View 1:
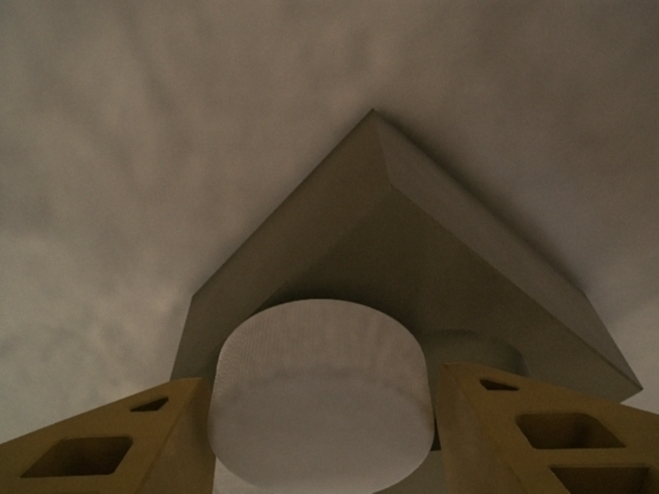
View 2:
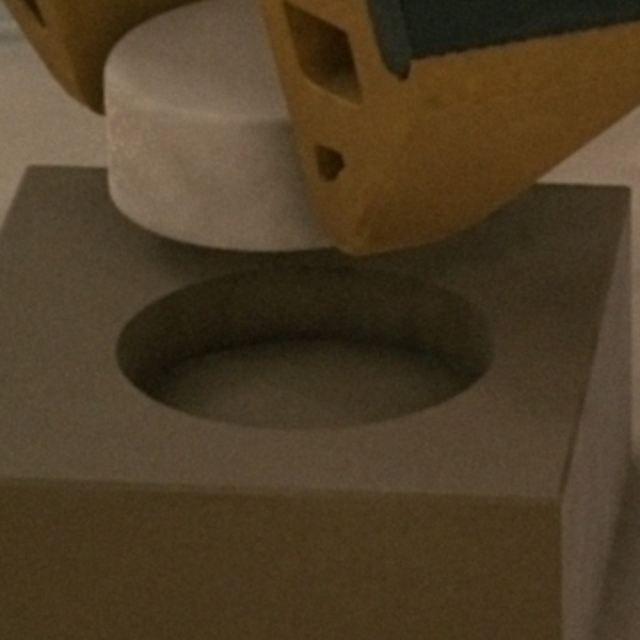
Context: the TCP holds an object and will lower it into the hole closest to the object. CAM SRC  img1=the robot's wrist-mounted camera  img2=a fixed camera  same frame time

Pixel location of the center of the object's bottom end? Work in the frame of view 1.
[322, 374]
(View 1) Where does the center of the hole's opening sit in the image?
[437, 396]
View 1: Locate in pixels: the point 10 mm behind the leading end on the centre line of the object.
[321, 424]
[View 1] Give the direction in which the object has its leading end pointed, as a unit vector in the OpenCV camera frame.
[0.00, -0.60, 0.80]
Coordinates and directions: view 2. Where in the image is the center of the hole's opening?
[306, 345]
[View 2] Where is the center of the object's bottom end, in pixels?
[290, 178]
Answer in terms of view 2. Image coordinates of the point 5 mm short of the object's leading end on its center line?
[287, 131]
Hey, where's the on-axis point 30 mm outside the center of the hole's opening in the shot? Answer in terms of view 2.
[299, 57]
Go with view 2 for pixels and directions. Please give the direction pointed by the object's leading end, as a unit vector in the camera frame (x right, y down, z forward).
[0.04, 0.90, 0.44]
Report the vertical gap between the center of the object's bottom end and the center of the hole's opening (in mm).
5.8 mm
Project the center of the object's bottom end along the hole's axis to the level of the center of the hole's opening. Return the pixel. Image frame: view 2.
[292, 231]
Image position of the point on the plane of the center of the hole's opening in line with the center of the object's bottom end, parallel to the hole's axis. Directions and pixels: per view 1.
[321, 350]
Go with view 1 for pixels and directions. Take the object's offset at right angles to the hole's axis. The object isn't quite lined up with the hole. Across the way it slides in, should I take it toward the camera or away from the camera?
away
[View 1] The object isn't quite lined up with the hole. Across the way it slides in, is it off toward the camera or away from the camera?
toward
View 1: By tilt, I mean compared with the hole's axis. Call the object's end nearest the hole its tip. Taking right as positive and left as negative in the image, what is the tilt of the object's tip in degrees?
2°
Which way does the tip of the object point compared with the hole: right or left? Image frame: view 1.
Right
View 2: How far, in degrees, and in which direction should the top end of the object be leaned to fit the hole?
2° to the right
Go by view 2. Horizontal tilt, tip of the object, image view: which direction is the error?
Right
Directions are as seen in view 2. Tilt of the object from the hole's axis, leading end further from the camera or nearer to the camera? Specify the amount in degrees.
Nearer, 1°
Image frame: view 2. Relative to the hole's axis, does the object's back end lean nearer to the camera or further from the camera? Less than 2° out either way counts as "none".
none
